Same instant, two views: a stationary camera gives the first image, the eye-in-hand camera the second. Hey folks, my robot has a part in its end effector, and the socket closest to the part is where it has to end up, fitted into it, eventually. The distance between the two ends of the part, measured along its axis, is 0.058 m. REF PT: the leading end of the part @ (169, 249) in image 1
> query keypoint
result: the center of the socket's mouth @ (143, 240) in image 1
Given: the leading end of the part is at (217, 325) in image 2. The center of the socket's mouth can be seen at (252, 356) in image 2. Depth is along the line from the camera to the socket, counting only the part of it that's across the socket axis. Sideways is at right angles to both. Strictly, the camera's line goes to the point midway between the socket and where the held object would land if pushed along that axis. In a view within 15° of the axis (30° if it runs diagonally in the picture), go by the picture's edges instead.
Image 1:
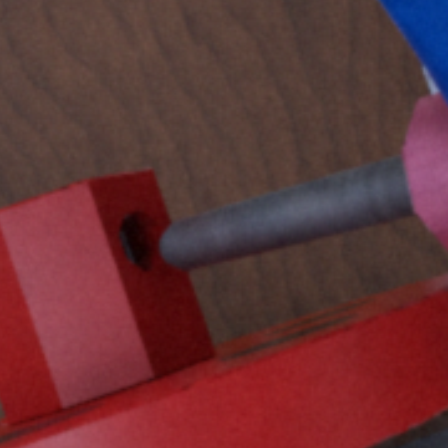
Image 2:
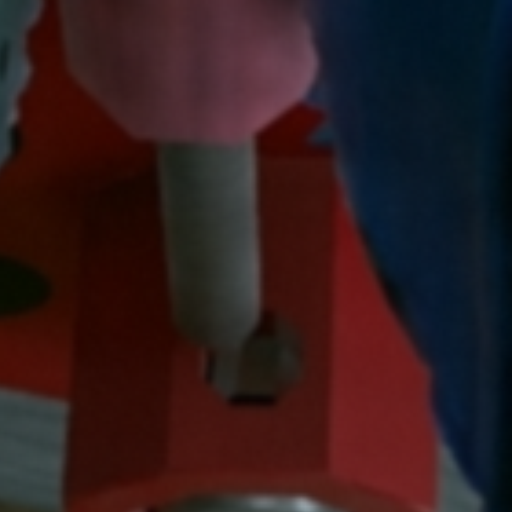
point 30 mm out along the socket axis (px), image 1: (397, 128)
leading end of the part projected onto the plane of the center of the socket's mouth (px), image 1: (163, 251)
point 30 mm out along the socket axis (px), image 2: (249, 135)
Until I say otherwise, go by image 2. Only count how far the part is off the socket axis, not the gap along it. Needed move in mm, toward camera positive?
1.6 mm
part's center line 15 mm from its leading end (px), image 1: (290, 216)
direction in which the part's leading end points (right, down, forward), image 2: [-0.01, 0.59, 0.81]
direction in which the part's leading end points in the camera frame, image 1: [-0.69, 0.11, 0.72]
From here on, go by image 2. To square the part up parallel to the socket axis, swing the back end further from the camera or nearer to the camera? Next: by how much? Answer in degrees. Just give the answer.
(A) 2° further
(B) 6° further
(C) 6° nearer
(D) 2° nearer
C
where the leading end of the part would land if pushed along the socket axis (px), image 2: (217, 330)
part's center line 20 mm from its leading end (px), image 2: (205, 148)
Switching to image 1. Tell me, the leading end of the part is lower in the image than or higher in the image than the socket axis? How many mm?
1.7 mm lower
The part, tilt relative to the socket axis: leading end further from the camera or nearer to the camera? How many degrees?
1° nearer
